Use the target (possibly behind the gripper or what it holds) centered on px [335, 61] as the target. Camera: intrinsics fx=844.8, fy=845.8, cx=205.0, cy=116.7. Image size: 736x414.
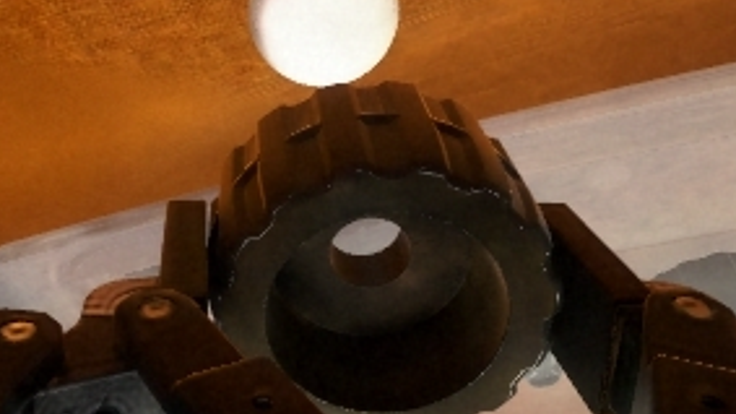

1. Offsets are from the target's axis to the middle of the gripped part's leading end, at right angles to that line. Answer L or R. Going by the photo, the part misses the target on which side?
L
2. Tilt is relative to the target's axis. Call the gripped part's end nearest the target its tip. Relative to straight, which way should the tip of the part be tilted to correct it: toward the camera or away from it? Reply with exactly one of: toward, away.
toward
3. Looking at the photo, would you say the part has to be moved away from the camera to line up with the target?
No
